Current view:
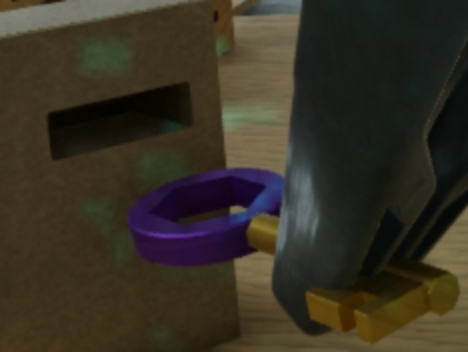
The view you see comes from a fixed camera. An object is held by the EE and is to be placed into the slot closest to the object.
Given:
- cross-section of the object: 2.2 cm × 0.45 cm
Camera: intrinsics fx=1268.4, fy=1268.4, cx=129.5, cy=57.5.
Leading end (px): (165, 199)
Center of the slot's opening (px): (122, 120)
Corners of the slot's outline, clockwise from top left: (46, 113), (189, 80), (193, 126), (51, 161)
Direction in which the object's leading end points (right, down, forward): [-0.53, -0.09, 0.85]
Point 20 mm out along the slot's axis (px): (199, 142)
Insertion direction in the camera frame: [-0.52, -0.11, 0.85]
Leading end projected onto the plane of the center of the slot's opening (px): (119, 182)
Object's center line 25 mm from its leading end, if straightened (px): (276, 240)
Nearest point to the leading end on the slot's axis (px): (169, 133)

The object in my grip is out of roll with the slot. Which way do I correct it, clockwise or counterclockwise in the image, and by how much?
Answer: Clockwise, by 8°.

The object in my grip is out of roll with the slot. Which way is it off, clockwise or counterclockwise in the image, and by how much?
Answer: Counterclockwise, by 8°.

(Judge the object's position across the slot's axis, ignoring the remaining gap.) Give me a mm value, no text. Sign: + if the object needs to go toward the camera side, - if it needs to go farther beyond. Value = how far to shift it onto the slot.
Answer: 2.9

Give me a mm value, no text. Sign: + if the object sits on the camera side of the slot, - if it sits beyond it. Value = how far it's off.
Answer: -2.9

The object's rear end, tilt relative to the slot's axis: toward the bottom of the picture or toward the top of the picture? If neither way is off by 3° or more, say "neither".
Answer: neither

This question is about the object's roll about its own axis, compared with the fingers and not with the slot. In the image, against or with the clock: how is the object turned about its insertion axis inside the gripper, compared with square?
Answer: against the clock

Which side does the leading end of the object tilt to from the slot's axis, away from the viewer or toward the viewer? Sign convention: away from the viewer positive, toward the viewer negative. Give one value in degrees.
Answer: 0
